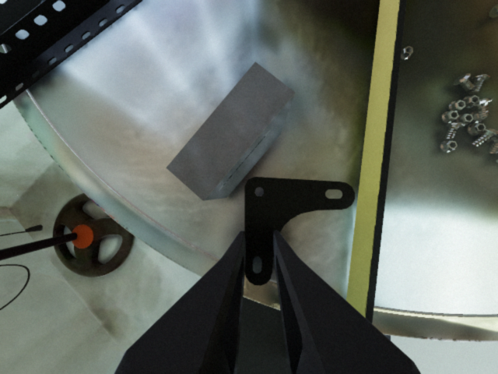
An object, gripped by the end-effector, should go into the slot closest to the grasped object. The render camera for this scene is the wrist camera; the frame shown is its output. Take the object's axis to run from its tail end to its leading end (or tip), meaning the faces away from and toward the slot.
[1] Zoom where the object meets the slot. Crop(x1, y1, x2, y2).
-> crop(160, 110, 330, 280)
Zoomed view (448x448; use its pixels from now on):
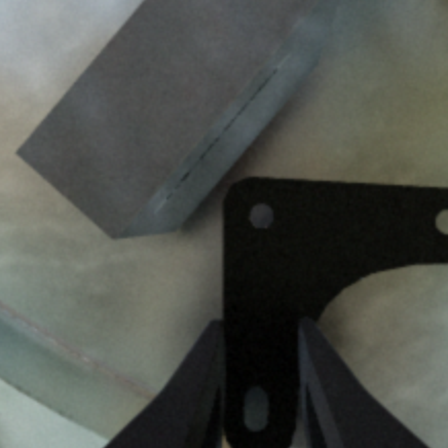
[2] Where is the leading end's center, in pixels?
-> (231, 184)
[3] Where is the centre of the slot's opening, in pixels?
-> (221, 133)
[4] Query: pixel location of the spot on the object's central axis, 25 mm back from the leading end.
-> (297, 254)
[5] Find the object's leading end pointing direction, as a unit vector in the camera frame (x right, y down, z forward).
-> [-0.68, -0.73, 0.05]
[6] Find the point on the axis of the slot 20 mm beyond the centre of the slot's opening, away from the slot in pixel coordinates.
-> (279, 182)
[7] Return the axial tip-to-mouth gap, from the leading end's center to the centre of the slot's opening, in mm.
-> 10.9 mm
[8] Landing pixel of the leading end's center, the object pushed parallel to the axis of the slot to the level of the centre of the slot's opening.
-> (200, 158)
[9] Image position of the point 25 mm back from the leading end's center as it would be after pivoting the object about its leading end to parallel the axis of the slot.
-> (305, 246)
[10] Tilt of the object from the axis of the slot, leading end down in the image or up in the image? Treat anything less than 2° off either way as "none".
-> Up
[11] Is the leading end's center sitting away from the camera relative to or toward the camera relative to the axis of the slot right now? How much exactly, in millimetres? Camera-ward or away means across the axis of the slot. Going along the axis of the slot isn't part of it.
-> Unclear from this view: somewhere between 7.0 mm toward and 4.0 mm away. I'd look again from closer, or from another side.
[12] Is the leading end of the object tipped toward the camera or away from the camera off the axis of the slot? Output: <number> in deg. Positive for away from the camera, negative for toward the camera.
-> -1
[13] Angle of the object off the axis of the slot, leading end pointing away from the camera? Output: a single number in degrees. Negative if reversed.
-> -1
